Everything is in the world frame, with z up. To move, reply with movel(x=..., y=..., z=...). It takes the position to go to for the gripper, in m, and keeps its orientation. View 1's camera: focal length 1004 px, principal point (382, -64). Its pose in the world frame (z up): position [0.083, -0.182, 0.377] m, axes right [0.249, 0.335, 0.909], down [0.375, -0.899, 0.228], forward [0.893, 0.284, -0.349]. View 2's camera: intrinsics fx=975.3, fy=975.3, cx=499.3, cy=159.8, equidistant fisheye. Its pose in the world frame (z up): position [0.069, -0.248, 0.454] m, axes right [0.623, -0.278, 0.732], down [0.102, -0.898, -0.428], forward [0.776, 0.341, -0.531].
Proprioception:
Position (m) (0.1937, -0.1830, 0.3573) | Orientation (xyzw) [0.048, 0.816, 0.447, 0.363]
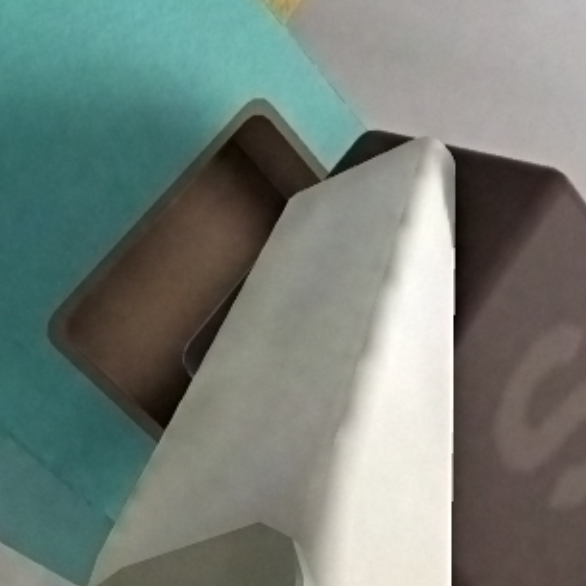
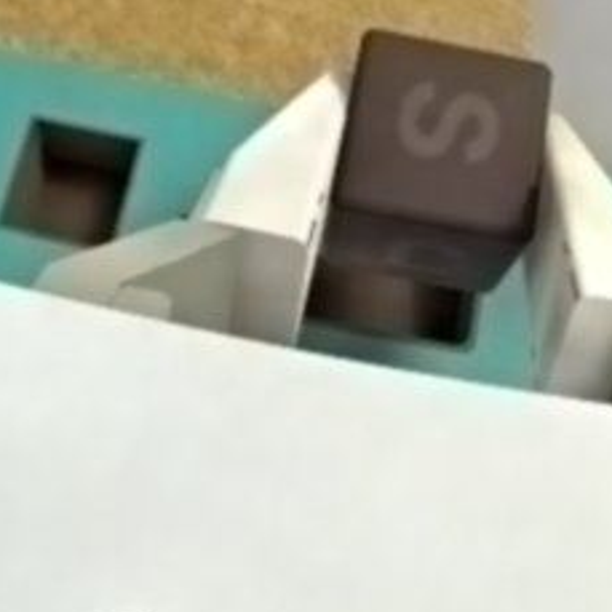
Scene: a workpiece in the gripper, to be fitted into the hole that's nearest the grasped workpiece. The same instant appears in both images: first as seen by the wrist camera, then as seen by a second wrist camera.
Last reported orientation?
[0.048, 0.816, 0.447, 0.363]

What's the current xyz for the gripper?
(0.1937, -0.1830, 0.3573)

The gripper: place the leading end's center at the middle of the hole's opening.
movel(x=0.2022, y=-0.1859, z=0.3410)

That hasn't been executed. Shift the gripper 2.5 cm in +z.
movel(x=0.1937, y=-0.1830, z=0.3823)
